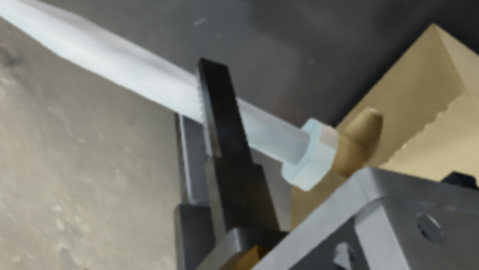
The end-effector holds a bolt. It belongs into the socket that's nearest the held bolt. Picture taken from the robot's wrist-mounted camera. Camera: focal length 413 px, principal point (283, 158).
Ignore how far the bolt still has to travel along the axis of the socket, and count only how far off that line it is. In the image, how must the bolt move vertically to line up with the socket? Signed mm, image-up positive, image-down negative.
+15.2 mm
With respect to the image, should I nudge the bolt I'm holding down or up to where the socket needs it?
up
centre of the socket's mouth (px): (355, 143)
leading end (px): (320, 159)
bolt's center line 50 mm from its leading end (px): (228, 114)
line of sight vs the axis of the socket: 63.7°
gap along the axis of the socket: 12.3 mm
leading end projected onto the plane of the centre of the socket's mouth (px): (340, 170)
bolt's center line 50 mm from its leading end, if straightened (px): (228, 111)
